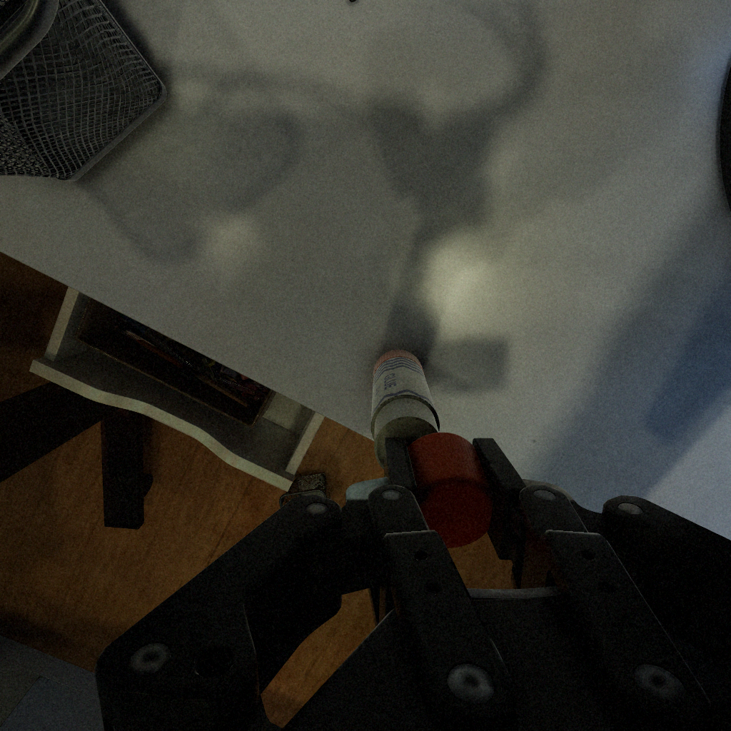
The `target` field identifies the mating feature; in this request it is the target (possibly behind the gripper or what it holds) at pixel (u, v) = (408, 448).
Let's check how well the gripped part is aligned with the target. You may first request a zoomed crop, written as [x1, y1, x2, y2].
[310, 370, 540, 600]
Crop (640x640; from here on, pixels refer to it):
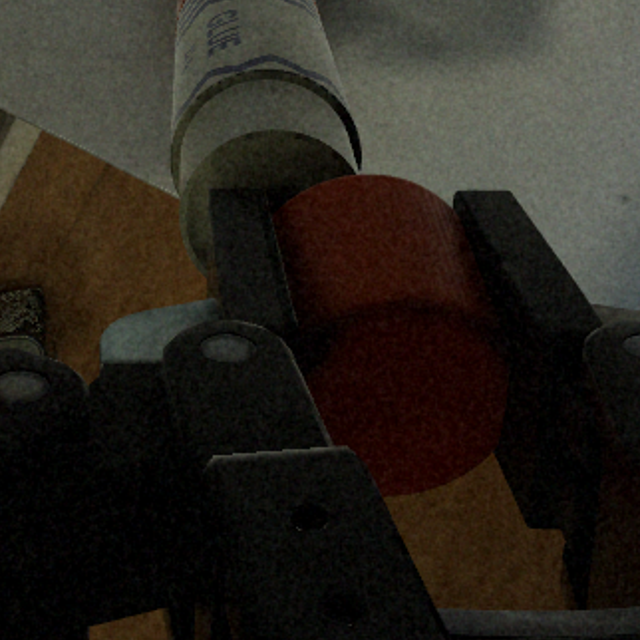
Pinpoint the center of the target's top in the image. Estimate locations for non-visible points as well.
(273, 218)
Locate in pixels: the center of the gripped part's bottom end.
(359, 267)
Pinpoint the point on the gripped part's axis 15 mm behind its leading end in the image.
(381, 348)
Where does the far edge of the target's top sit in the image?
(291, 303)
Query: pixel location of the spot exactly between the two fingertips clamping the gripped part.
(356, 267)
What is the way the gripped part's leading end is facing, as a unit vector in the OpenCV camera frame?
[-0.02, -0.41, 0.91]
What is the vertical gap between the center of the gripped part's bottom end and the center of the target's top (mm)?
5
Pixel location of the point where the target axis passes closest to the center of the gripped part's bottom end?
(275, 234)
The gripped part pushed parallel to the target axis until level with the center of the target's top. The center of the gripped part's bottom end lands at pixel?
(355, 251)
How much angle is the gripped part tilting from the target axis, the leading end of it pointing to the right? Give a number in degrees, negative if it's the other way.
-1
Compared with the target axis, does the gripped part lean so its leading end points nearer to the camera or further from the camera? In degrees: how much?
10° nearer
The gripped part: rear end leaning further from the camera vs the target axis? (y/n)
Yes
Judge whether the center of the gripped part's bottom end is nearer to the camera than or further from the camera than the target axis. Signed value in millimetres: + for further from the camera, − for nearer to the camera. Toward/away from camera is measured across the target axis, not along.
6
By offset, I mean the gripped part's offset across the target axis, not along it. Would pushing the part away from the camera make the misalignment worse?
Yes
